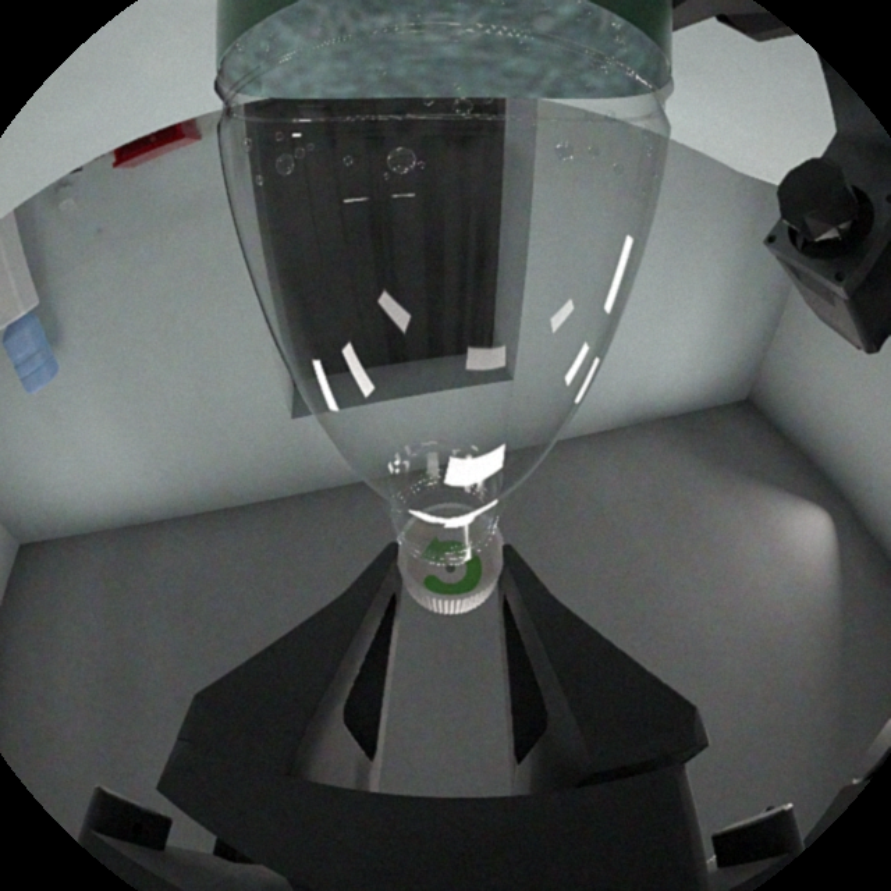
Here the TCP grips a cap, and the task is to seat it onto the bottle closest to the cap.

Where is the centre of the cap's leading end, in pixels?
(450, 548)

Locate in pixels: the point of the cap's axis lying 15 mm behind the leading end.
(450, 568)

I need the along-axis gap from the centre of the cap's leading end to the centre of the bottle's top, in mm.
4.7 mm

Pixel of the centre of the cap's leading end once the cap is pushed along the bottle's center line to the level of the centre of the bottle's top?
(450, 540)

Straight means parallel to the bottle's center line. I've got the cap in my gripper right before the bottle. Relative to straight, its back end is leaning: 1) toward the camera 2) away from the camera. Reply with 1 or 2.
2

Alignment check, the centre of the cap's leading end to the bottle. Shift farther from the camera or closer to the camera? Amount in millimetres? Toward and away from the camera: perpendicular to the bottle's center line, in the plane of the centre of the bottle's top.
farther, 5.4 mm

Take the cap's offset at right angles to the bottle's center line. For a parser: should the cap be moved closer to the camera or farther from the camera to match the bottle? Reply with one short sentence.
It should be moved farther from the camera.

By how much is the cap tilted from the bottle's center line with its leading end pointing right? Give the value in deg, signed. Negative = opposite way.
-0.6

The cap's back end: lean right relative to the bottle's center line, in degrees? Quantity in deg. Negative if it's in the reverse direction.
0.6

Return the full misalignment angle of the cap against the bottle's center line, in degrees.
6.6 deg
